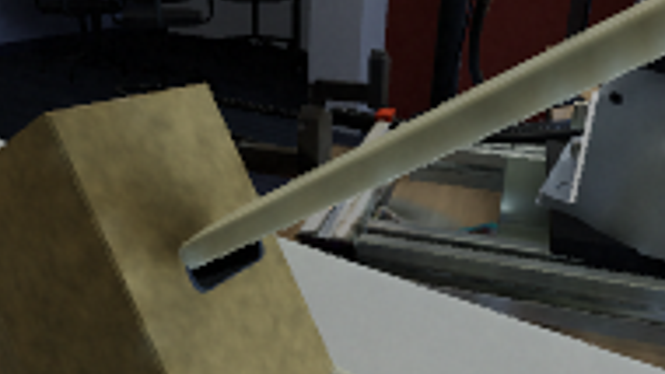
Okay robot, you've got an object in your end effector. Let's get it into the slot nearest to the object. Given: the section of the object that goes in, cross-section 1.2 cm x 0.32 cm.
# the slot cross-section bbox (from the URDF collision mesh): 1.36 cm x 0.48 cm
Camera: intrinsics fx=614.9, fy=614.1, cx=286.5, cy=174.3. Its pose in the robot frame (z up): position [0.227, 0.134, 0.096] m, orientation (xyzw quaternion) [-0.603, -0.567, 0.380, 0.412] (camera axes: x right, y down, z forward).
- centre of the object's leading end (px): (204, 243)
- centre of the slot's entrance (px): (227, 256)
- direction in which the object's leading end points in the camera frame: [-0.65, 0.34, 0.68]
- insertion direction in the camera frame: [-0.73, 0.34, 0.60]
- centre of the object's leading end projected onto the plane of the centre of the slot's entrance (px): (193, 248)

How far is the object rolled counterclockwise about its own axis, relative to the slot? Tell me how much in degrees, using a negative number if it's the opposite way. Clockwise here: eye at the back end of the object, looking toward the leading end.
6

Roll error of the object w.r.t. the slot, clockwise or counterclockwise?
counterclockwise

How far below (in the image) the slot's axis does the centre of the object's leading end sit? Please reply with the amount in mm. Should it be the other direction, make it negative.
-2.7

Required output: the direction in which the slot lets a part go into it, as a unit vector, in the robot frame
[-0.48, -0.69, -0.54]

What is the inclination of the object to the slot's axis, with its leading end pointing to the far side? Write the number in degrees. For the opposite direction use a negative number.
7

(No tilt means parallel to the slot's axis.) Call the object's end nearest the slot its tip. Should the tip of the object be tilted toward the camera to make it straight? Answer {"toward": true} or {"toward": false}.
{"toward": true}

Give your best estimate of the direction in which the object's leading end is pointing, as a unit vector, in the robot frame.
[-0.55, -0.60, -0.57]

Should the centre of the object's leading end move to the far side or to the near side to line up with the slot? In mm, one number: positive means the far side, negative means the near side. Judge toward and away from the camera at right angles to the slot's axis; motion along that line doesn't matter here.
5.2

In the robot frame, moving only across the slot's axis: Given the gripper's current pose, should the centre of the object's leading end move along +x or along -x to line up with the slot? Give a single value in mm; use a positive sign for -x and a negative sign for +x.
2.8
